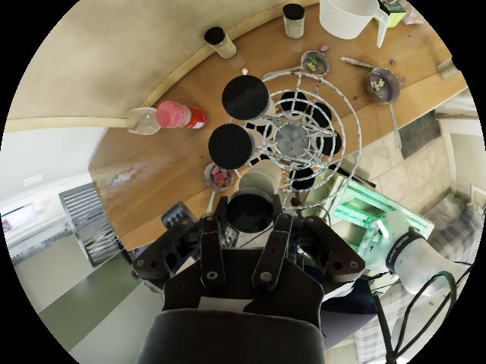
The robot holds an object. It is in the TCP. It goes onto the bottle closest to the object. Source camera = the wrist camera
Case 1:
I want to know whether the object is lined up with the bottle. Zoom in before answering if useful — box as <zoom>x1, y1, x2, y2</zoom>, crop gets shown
<zoom>200, 160, 310, 270</zoom>
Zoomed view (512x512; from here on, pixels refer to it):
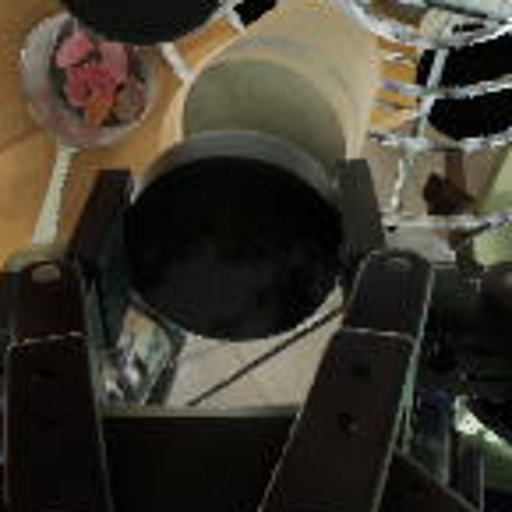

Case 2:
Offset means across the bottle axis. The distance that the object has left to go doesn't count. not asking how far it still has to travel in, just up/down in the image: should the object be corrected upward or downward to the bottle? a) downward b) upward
b

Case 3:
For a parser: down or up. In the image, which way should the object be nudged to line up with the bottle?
up

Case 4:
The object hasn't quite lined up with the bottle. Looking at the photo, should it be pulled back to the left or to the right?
It should be pulled back to the right.

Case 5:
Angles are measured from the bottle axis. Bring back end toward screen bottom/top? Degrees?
Toward screen top, 9°

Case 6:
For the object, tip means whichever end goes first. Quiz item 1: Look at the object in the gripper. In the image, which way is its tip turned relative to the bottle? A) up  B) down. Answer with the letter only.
A

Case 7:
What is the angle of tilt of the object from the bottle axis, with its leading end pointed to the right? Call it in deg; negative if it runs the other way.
-10
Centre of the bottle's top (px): [264, 134]
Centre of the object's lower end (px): [235, 225]
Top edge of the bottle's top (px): [266, 51]
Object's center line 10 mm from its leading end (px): [232, 252]
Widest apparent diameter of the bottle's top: 167 px
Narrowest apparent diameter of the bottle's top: 155 px
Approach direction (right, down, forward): [0.27, -0.25, 0.93]
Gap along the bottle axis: 17 mm
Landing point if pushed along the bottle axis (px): [252, 196]
